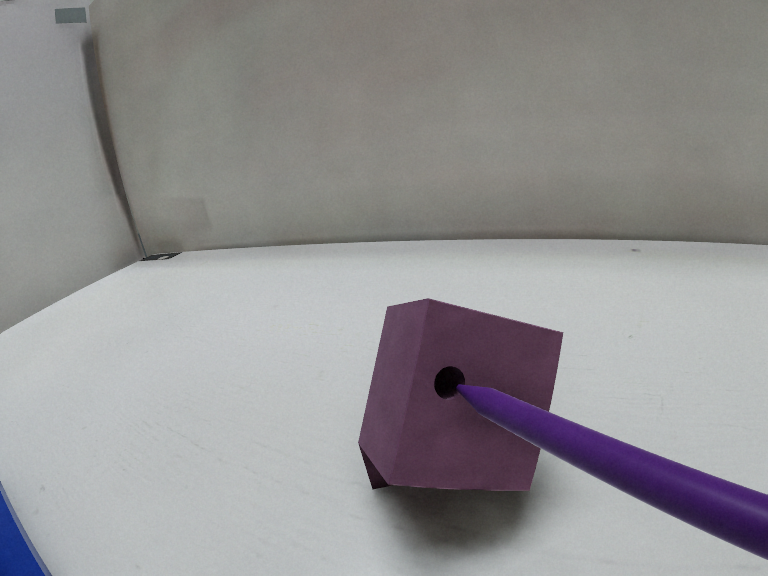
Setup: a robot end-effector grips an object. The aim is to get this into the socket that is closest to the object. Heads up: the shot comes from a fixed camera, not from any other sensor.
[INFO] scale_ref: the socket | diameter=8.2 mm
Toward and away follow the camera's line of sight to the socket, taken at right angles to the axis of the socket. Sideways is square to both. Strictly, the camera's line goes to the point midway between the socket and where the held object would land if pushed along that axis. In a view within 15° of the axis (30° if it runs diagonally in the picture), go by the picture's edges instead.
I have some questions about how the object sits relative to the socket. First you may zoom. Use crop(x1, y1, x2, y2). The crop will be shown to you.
crop(370, 320, 510, 460)
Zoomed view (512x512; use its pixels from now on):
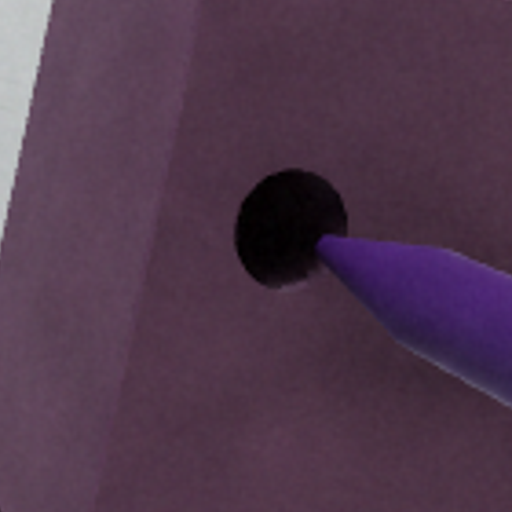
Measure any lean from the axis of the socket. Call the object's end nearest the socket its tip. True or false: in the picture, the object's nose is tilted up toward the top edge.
True
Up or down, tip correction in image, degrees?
Down 5°
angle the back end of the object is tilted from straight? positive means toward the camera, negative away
-3°
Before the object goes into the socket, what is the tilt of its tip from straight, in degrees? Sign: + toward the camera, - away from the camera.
+3°
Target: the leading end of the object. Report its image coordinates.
[325, 247]
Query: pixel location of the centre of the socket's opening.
[292, 230]
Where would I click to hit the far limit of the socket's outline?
[344, 246]
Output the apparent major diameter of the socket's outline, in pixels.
124 px
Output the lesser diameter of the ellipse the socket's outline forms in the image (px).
111 px
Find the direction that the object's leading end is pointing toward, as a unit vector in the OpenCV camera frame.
[-0.28, 0.00, 0.96]
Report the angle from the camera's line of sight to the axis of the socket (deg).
25°
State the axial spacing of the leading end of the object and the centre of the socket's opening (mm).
4.4 mm
